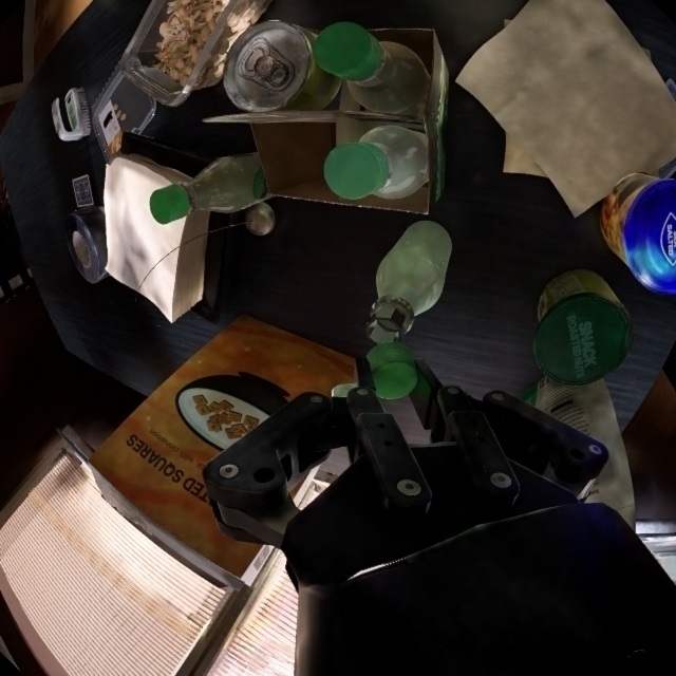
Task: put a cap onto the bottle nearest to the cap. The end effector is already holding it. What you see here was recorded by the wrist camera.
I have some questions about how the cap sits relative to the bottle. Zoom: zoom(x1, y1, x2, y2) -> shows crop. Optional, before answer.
zoom(330, 310, 440, 420)
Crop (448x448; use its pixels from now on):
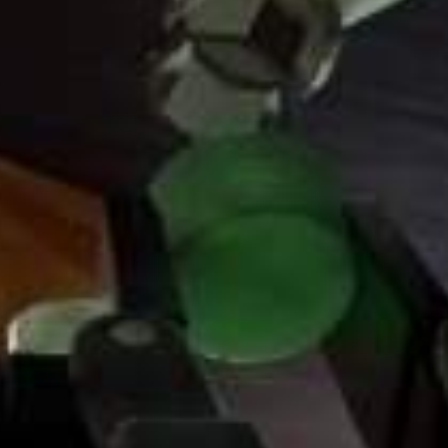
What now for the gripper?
Swing the cap's rear end 21.8° to the left and 10.9° away from the viewer, pivoting on its leading end. Move the cap 8 mm to the left and 11 mm toward the viewer. Then slide it straight on.
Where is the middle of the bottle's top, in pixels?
[218, 95]
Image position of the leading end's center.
[237, 204]
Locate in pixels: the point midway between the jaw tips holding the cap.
[237, 261]
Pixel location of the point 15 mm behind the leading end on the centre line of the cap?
[256, 274]
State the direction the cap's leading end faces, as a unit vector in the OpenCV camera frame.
[-0.03, -0.53, 0.85]
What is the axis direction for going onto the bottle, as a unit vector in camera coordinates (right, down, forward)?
[0.38, -0.54, 0.75]
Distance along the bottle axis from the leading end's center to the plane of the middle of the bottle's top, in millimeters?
5 mm
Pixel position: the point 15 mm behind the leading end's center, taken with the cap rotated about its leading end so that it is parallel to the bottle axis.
[206, 276]
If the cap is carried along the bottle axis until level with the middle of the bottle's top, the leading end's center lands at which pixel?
[248, 181]
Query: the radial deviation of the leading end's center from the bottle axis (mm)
14 mm
